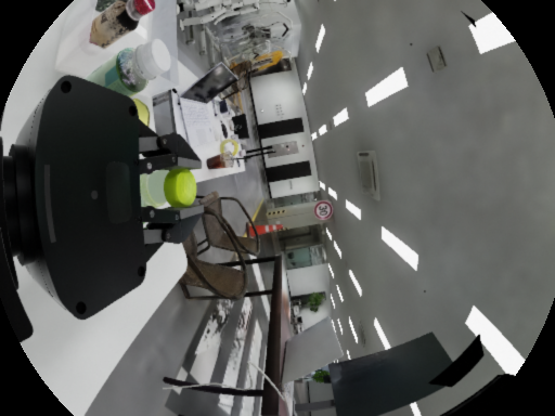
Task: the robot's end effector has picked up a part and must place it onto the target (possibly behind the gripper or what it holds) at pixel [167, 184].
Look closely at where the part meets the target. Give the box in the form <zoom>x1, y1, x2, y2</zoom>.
<zoom>110, 120, 220, 230</zoom>
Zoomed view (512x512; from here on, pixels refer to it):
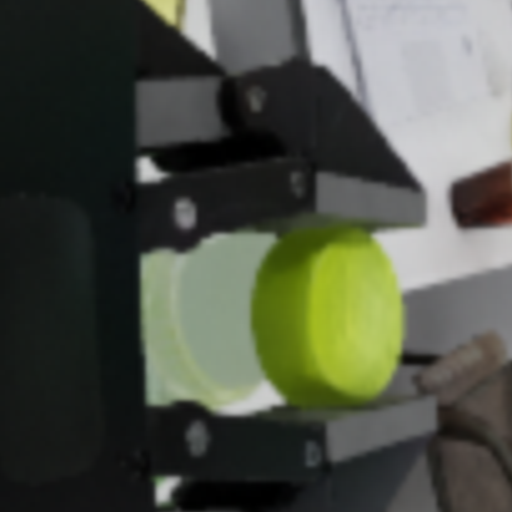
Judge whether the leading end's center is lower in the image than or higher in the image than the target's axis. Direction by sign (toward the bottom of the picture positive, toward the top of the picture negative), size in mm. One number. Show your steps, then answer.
Leading end at (307, 319), target at (268, 302)
Gap along the axis ≈ 4.3 mm
Pushed straight on, it lands at (287, 324)
Its miss has a component of 26.4 px toward the bottom of the picture
Scale that way ≈ 5.87 px/mm
Offset = 26.4 / 5.87 = 4.5 mm
Final answer: 4.5
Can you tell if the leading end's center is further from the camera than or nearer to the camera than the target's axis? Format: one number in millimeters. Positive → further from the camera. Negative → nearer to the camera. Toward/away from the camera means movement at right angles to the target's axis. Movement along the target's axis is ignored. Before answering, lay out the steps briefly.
Leading end at (307, 319), target at (268, 302)
Gap along the axis ≈ 4.3 mm
Pushed straight on, it lands at (287, 324)
Its miss has a component of 14.0 px further from the camera
Scale that way ≈ 3.05 px/mm
Offset = 14.0 / 3.05 = 4.6 mm
Final answer: 4.6
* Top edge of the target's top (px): (252, 226)
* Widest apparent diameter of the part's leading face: 181 px
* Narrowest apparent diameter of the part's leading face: 107 px
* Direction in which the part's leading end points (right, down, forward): [-0.99, 0.02, 0.16]
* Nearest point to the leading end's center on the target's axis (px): (288, 296)
